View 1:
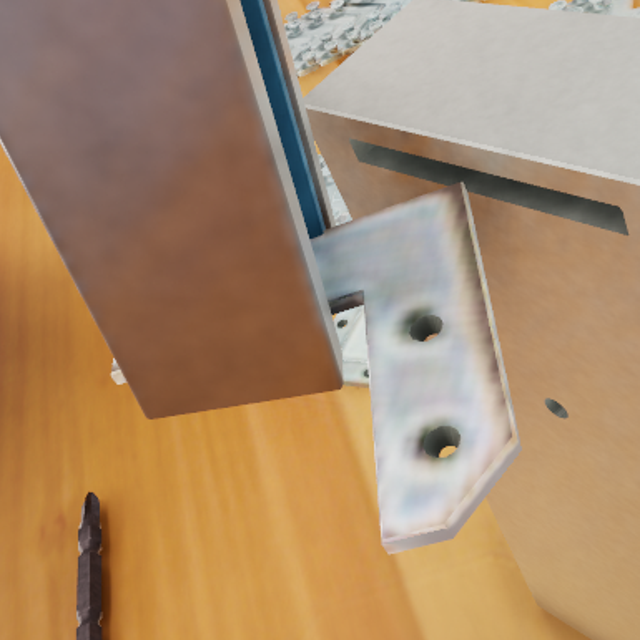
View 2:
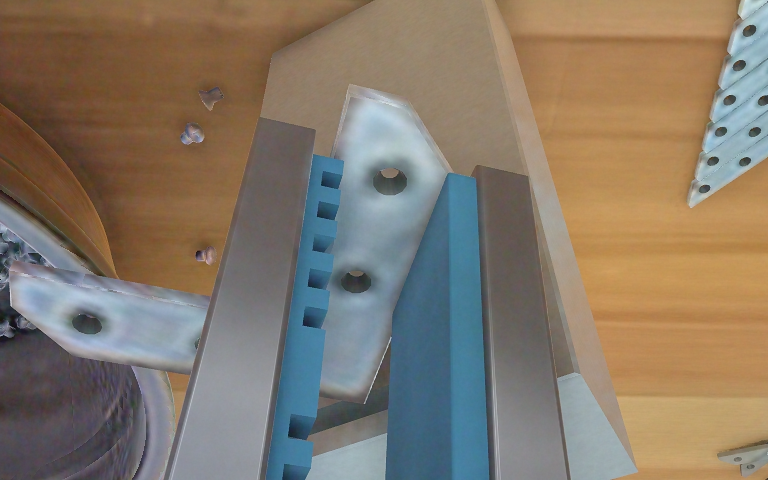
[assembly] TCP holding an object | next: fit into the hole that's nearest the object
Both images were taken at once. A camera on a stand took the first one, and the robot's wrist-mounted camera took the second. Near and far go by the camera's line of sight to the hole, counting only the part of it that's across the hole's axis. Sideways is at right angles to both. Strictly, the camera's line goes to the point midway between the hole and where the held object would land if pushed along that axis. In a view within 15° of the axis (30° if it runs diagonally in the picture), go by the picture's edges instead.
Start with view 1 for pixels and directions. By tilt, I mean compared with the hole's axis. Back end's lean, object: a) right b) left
a
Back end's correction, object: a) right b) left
b
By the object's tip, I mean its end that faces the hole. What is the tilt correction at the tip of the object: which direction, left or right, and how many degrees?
Right, 2°
